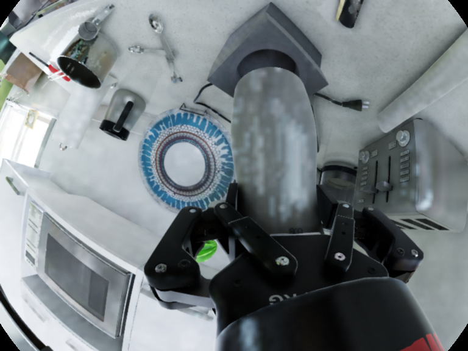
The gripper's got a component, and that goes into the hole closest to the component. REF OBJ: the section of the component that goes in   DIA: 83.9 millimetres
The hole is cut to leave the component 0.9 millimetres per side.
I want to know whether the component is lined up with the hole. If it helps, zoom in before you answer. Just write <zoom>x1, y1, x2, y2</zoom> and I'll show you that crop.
<zoom>120, 0, 390, 270</zoom>
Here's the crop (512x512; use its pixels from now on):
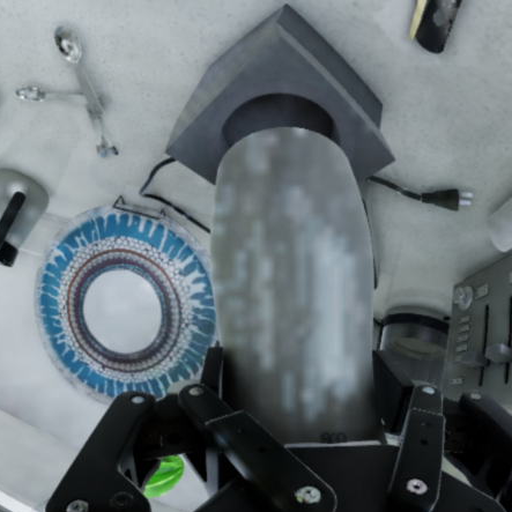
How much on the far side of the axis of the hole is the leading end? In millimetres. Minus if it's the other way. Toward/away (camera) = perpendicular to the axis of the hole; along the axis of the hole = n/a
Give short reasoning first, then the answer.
Leading end at [284, 175], hole at [280, 147]
Gap along the axis ≈ 43.8 mm
Pushed straight in, it lands at [279, 140]
Its miss has a component of 7.3 px toward the camera
Scale that way ≈ 1.2 px/mm
Offset = 7.3 / 1.2 = 6.1 mm
Final answer: -6.1
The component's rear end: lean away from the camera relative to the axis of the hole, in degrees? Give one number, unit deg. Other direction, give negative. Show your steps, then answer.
If it were straight, the component would be seen about 35° from end-on
It's seen about 46° from end-on
Its rear end leans 46 - 35 = 11° away from the camera, so its leading end points toward the camera
Final answer: 11
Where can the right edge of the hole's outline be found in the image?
[340, 144]
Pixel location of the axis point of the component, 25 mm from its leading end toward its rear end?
[287, 206]
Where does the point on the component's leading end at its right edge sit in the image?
[347, 171]
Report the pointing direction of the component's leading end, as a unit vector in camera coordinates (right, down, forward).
[0.03, -0.94, 0.33]
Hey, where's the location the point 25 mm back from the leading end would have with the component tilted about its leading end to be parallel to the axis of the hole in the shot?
[286, 200]
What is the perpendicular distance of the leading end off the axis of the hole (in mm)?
6.1
